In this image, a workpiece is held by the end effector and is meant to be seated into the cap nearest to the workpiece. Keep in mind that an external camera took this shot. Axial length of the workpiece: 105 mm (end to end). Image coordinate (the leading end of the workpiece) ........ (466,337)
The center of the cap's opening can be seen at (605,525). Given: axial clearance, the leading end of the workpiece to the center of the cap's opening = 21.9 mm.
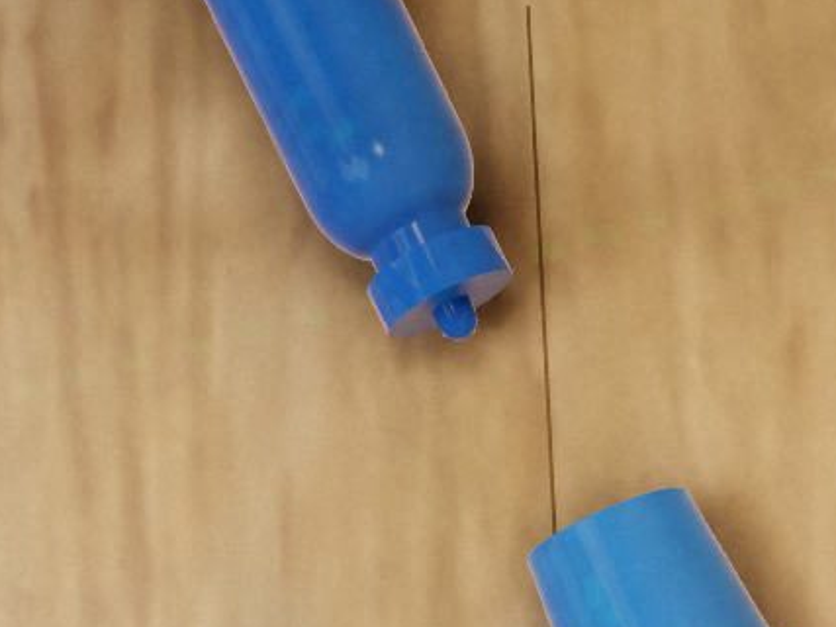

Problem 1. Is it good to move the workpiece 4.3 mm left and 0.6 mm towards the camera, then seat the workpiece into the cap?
No. That move goes the wrong way. Swing the workpiece's back end 7° away from the camera, pivoting on its leading end. Move the workpiece 4.3 mm right and 0.6 mm towards the camera. Then guide it straight in.

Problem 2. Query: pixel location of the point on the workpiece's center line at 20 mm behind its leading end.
(377,156)

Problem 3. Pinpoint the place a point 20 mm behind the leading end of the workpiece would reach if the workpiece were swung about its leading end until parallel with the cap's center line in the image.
(385,163)

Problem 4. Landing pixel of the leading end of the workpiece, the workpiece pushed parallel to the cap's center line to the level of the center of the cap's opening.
(561,545)
